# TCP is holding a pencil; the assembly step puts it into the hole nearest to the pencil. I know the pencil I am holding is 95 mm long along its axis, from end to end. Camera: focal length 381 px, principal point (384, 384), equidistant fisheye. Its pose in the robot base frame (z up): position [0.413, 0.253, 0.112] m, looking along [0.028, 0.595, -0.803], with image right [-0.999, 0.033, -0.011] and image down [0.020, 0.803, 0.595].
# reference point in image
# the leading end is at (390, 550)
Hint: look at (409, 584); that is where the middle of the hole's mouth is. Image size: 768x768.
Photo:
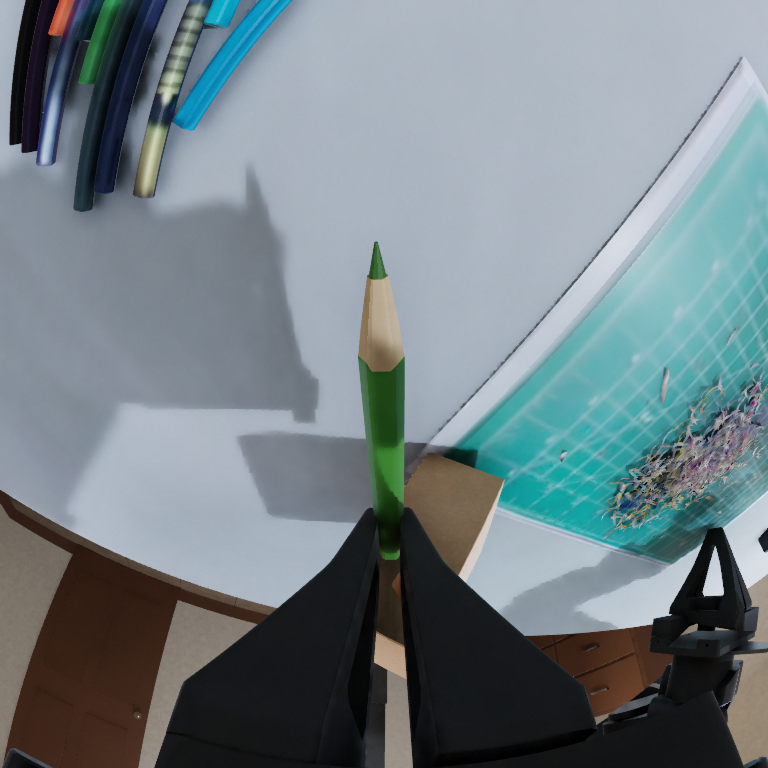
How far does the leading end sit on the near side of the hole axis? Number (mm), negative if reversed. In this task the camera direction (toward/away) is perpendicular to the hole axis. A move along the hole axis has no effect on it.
-8
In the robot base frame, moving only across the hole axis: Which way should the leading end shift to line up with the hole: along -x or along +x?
-x
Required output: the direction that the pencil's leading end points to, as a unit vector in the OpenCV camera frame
[0.03, 0.76, 0.65]
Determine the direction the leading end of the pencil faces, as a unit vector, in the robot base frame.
[0.00, 1.00, -0.07]
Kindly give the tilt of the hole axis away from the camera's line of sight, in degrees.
23°
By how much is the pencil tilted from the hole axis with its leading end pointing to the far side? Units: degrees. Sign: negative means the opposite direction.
+4
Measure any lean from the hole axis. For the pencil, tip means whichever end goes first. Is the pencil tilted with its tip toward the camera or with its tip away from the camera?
It's tilted 4° with its tip away from the camera.
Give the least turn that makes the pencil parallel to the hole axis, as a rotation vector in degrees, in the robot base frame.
[4, 0, 0]
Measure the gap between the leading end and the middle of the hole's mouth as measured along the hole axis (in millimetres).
9 mm
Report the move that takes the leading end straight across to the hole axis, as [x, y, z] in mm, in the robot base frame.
[-5.8, 0.0, 8.3]
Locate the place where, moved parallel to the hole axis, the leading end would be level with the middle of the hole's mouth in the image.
(391, 562)
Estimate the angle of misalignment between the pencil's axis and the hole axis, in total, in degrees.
4°
